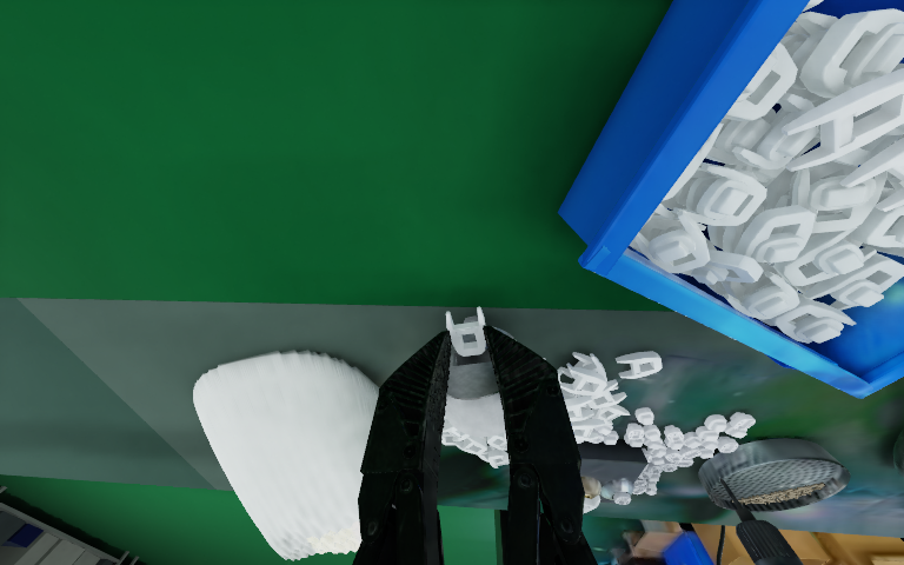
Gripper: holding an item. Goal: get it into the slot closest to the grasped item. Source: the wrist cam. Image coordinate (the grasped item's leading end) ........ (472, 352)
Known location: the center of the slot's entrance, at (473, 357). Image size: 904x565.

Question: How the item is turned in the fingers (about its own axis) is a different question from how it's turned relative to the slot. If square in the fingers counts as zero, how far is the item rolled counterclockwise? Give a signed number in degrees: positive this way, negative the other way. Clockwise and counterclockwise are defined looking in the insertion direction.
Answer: 0

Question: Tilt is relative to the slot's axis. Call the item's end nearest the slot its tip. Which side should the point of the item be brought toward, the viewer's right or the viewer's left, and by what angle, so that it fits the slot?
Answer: The viewer's right, 2°

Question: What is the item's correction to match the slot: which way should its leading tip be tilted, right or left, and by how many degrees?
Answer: Right, 2 degrees

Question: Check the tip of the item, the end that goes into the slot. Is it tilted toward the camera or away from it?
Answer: Toward the camera

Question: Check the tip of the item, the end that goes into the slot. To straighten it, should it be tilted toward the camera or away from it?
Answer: Away from it
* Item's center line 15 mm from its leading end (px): (467, 332)
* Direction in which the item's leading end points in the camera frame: [0.21, 0.91, 0.36]
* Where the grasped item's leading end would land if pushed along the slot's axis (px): (473, 355)
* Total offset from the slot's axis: 2 mm
